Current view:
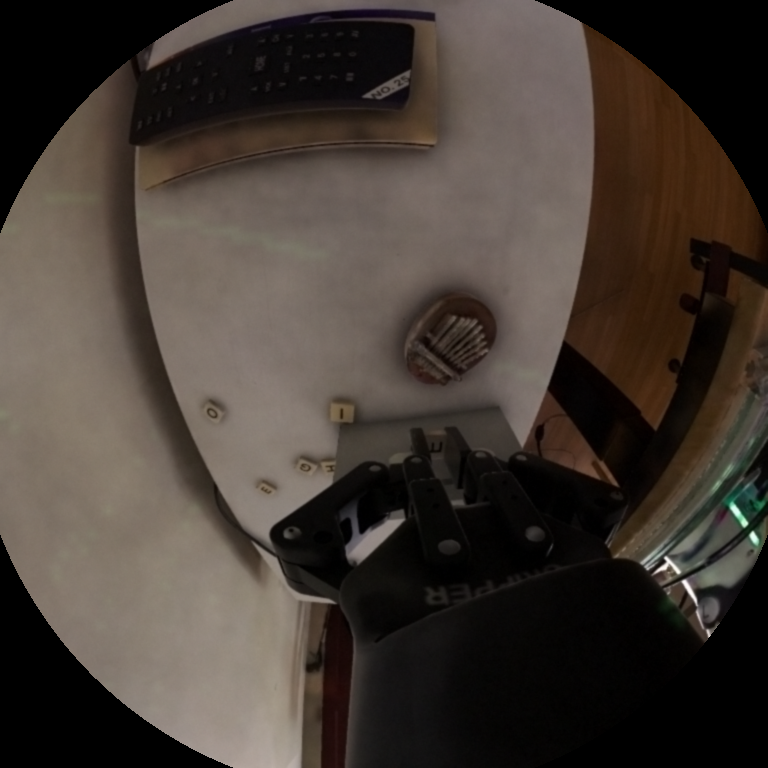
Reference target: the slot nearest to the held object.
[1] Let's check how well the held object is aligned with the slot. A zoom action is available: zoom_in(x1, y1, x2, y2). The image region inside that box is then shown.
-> zoom_in(370, 400, 480, 510)
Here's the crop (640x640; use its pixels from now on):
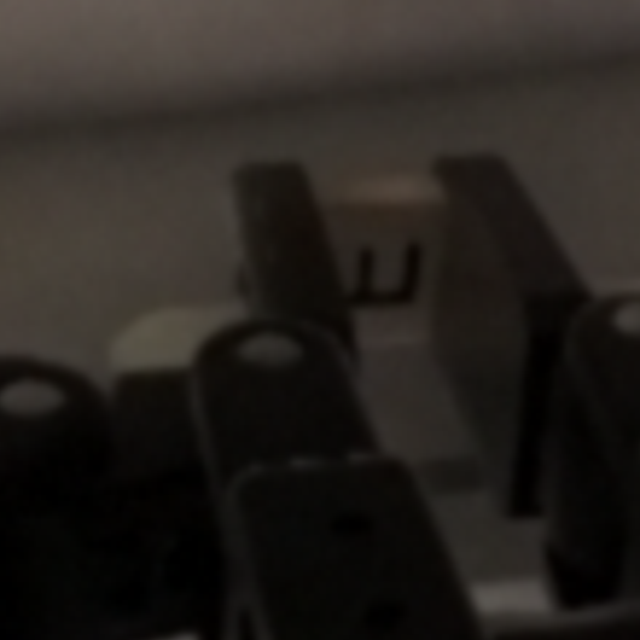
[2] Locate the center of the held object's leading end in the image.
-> (353, 335)
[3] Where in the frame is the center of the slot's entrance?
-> (451, 475)
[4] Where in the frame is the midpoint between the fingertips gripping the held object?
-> (359, 250)
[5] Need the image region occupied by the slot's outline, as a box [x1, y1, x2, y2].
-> [364, 445, 539, 505]
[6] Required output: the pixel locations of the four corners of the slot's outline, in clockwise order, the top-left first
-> (364, 469), (529, 445), (539, 480), (371, 505)
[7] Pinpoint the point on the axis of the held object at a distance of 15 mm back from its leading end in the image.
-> (364, 224)
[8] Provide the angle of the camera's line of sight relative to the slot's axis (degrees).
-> 37.6°
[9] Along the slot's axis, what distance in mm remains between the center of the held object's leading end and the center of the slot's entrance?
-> 24 mm
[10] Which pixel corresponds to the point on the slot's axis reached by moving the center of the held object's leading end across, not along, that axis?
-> (459, 336)
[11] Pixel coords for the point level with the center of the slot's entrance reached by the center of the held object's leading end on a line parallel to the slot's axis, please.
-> (355, 474)
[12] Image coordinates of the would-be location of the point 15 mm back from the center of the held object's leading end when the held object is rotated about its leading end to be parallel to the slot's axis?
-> (351, 235)
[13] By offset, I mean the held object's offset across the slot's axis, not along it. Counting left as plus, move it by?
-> -11 mm
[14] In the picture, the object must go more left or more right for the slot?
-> More right
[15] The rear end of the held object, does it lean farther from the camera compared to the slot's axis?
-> yes
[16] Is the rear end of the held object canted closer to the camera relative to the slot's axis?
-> no
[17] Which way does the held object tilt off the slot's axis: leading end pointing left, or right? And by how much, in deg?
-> left, 4.6°
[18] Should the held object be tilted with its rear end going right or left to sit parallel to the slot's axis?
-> left
